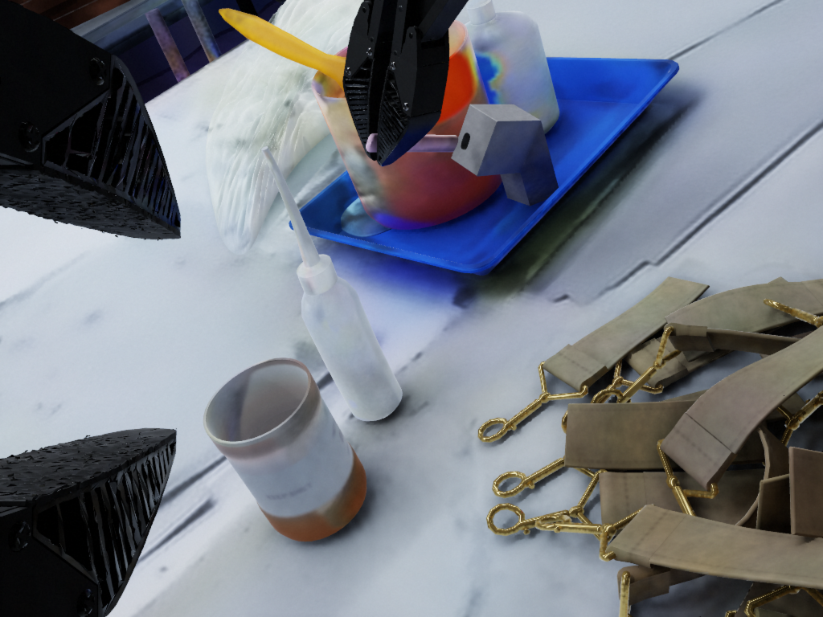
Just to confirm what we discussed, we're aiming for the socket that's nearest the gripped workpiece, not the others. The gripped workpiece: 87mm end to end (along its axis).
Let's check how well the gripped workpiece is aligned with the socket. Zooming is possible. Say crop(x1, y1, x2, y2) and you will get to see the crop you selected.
crop(400, 90, 500, 190)
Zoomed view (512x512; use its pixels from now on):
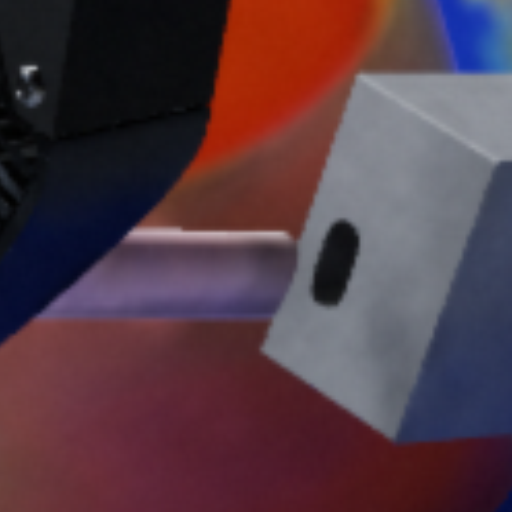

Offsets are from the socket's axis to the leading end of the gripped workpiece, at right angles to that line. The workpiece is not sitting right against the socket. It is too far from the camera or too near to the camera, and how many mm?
Too near to the camera, by 3.0 mm.

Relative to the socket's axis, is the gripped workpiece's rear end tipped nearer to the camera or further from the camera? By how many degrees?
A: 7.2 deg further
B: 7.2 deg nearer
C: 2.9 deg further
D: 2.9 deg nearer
D

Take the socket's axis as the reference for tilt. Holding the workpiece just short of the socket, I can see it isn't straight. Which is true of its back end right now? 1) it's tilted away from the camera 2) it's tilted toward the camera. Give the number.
2

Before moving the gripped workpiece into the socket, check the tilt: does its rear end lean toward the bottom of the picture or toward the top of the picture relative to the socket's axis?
up

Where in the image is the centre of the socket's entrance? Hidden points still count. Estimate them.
[335, 264]

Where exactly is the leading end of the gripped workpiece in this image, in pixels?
[282, 276]

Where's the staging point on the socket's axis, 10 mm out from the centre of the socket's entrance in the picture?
[288, 266]

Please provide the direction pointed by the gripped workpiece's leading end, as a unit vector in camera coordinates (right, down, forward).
[0.67, -0.14, 0.73]

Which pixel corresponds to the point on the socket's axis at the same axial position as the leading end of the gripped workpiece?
[265, 267]

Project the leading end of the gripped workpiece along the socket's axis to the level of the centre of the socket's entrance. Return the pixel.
[351, 272]

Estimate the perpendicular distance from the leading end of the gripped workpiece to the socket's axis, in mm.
3.3
